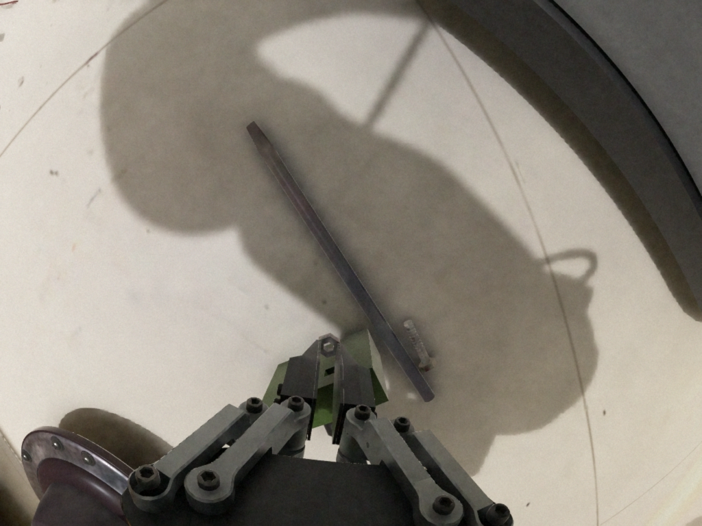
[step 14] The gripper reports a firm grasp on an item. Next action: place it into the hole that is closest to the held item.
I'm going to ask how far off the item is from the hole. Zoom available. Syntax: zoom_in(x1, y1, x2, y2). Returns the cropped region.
zoom_in(290, 290, 390, 390)
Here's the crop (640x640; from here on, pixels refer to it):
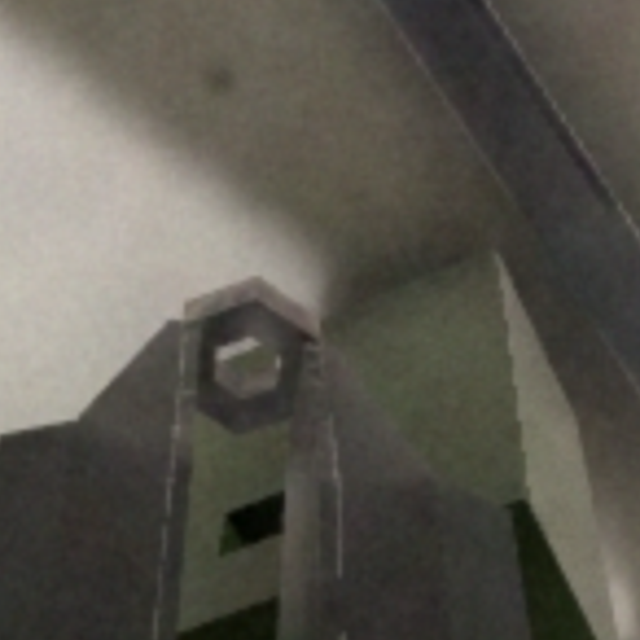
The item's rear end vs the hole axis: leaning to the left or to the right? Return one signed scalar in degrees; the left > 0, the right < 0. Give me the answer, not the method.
-1
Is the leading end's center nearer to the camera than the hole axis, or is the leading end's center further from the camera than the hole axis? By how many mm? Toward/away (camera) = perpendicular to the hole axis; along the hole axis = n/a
further, 2 mm
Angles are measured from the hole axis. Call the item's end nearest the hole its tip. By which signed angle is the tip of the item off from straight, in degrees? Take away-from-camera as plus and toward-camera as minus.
+7°
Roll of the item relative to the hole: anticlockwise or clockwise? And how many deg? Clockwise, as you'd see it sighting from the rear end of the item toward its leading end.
clockwise, 1°
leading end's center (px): [274, 411]
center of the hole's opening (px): [315, 498]
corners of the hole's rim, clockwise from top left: [225, 513], [409, 439], [410, 482], [218, 557]
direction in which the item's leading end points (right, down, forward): [0.37, 0.89, 0.25]
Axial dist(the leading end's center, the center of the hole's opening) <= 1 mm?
no
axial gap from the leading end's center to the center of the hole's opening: 7 mm
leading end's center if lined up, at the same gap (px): [275, 422]
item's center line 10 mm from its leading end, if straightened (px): [219, 304]
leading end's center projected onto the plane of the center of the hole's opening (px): [312, 486]
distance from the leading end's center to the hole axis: 3 mm
